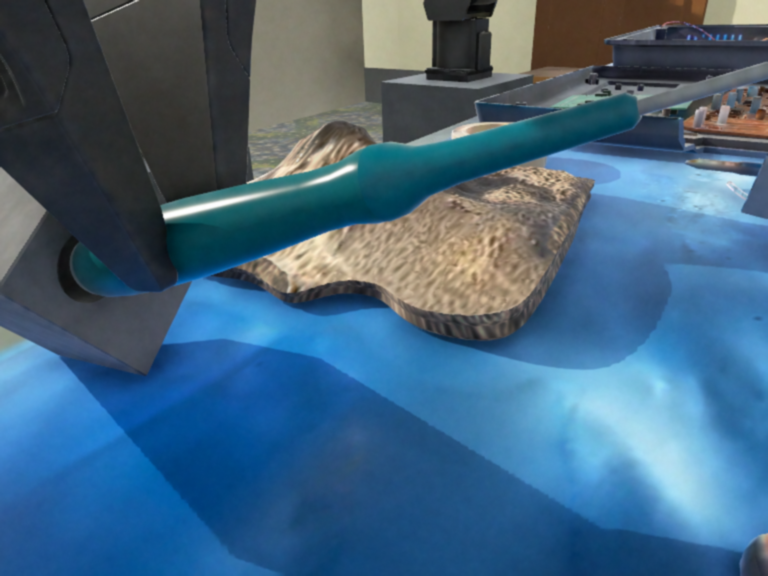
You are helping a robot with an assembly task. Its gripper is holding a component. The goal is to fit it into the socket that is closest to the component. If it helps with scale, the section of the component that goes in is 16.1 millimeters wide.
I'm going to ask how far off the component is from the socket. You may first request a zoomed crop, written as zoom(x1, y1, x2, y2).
zoom(0, 20, 390, 410)
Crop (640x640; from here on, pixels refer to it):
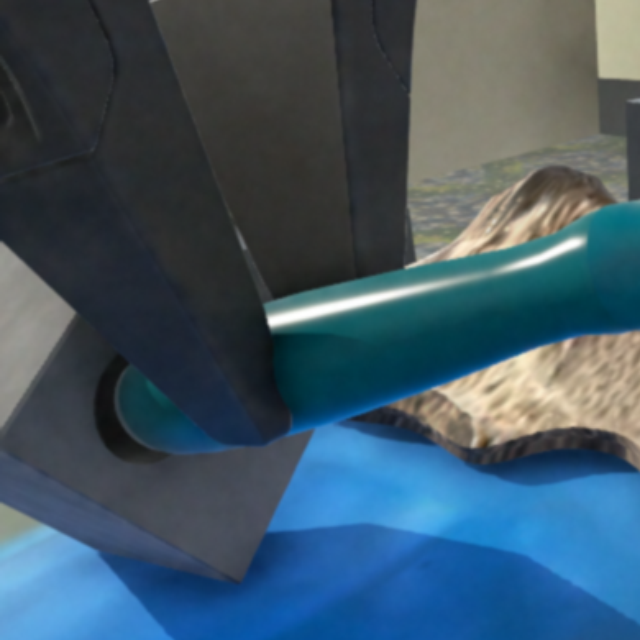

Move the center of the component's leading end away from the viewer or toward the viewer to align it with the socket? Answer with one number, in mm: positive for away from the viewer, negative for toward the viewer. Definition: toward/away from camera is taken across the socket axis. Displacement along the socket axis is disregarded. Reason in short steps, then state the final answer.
Leading end at [158, 405], socket at [149, 403]
Gap along the axis ≈ 1.8 mm
Pushed straight in, it lands at [148, 403]
Its miss has a component of 0.9 px toward the viewer
Scale that way ≈ 5.93 px/mm
Offset = 0.9 / 5.93 = 0.2 mm
=> 0.2

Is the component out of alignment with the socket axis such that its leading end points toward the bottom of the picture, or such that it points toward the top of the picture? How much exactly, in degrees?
13° down

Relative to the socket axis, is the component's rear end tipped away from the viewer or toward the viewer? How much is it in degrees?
18° toward

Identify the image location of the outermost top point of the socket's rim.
[161, 342]

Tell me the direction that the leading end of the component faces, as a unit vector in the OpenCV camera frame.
[-0.81, 0.13, 0.57]

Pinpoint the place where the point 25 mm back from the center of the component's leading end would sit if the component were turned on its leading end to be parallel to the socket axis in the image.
[304, 429]
